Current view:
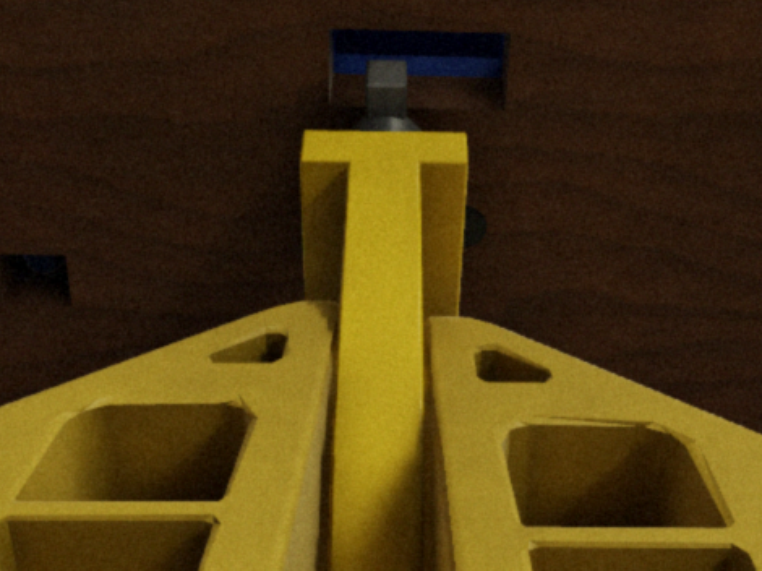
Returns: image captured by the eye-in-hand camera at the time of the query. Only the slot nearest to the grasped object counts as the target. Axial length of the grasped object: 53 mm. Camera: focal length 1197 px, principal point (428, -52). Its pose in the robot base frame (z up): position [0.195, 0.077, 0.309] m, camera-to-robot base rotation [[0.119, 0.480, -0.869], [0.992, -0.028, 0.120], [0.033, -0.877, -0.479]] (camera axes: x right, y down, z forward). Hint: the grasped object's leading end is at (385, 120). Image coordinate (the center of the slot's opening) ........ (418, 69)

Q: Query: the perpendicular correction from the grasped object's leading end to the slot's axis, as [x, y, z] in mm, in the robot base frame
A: [0.2, 3.2, 5.3]
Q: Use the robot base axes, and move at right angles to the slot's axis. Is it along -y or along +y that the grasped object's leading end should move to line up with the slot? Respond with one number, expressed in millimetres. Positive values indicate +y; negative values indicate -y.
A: +3.2
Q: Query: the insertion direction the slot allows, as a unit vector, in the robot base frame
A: [-0.99, 0.11, -0.02]
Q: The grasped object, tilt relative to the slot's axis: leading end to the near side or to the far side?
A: Near side
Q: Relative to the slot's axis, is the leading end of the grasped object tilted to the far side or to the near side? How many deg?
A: Near side, 6 degrees
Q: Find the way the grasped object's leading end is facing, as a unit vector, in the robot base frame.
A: [-0.99, 0.10, 0.07]
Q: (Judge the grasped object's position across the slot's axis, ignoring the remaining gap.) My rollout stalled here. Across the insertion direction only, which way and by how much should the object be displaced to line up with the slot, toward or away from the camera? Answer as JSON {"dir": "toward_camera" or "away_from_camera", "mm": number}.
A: {"dir": "toward_camera", "mm": 5.3}
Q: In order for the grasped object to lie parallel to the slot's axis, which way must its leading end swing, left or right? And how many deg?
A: Right, 1 degree
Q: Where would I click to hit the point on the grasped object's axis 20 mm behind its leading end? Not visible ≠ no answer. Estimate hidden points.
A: (382, 273)
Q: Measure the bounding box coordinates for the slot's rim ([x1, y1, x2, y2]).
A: [329, 29, 510, 108]
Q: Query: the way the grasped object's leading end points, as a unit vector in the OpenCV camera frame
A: [-0.02, -0.54, 0.84]
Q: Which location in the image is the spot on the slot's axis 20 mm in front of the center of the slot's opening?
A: (418, 198)
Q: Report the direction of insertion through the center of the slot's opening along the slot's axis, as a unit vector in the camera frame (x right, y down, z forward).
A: [-0.01, -0.46, 0.89]
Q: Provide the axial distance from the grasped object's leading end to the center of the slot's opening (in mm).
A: 1.5 mm
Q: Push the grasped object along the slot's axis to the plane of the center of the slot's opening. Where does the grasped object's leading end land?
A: (386, 112)
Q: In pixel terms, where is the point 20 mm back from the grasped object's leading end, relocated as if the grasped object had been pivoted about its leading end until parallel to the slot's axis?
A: (379, 256)
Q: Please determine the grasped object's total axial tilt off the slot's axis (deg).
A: 6 degrees
